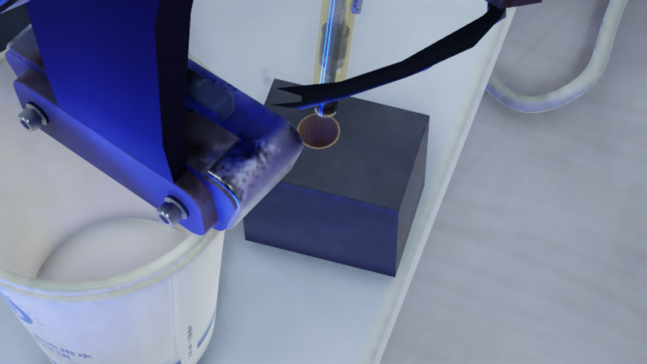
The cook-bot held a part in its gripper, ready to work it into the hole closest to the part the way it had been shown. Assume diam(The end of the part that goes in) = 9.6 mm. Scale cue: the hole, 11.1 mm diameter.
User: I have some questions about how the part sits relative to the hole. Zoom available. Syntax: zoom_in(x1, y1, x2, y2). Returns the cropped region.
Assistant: zoom_in(250, 0, 440, 190)
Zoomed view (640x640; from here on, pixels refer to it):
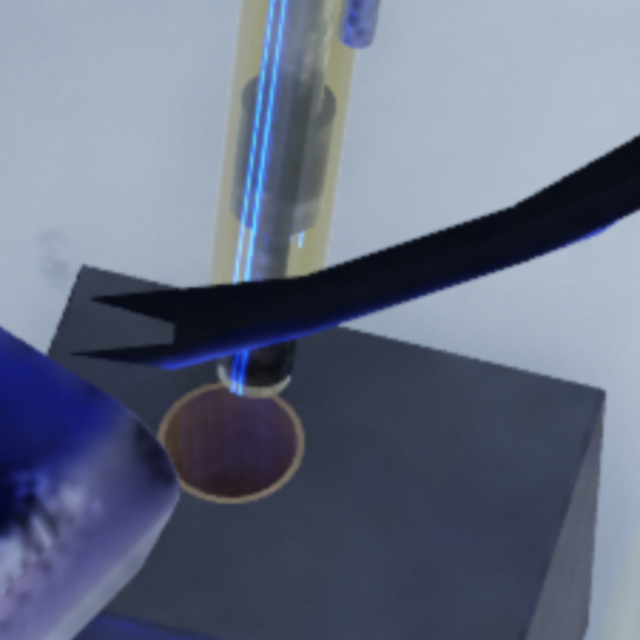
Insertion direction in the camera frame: [0.01, 0.53, 0.85]
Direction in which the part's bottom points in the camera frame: [-0.09, 0.67, 0.73]
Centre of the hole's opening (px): (230, 442)
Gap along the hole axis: 2 mm
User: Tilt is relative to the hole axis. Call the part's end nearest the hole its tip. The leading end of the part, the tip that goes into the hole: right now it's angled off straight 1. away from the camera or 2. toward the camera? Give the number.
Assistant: 2
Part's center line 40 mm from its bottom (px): (301, 10)
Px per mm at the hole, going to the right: 12.0
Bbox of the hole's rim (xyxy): [163, 387, 297, 497]
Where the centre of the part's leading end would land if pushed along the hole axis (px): (254, 386)
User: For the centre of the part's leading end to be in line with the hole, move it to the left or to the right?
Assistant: Left
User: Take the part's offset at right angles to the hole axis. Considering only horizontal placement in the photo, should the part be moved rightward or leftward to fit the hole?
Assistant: It should be moved leftward.
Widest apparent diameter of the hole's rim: 134 px
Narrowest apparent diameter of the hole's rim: 110 px
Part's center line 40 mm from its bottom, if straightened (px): (247, 77)
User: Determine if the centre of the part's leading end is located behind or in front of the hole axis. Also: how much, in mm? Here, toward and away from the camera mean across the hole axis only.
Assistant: Behind, 6 mm
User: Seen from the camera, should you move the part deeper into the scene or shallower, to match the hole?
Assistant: Shallower
